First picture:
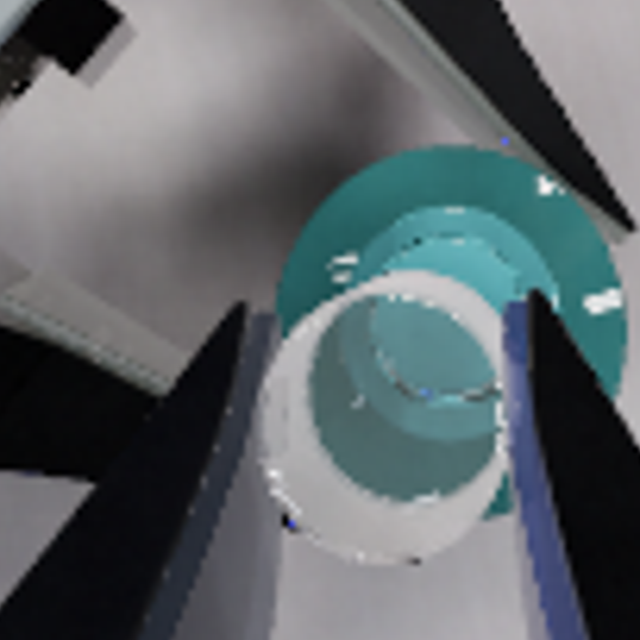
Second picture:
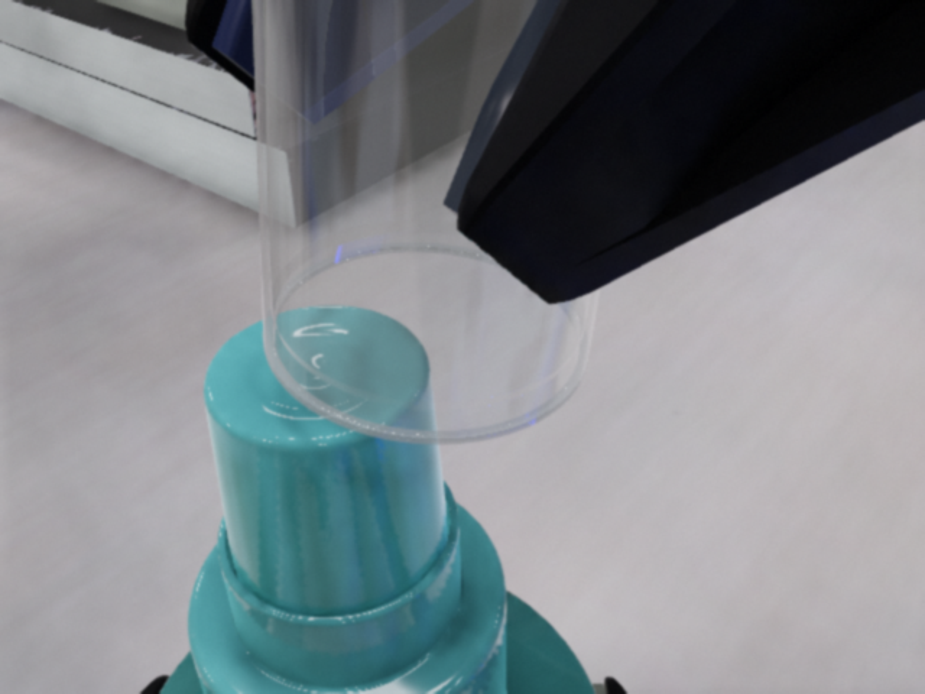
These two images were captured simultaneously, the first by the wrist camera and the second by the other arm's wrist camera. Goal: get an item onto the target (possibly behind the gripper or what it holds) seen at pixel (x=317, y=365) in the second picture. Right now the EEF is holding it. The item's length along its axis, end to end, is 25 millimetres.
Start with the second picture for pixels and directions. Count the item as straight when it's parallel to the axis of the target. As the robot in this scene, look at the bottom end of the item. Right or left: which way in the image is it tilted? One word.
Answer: left

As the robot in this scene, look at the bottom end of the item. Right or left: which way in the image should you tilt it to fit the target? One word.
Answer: right

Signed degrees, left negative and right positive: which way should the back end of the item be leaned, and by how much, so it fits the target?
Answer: -4.6°

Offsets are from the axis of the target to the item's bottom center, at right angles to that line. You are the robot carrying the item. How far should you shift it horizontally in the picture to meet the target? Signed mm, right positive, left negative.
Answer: -7.2 mm
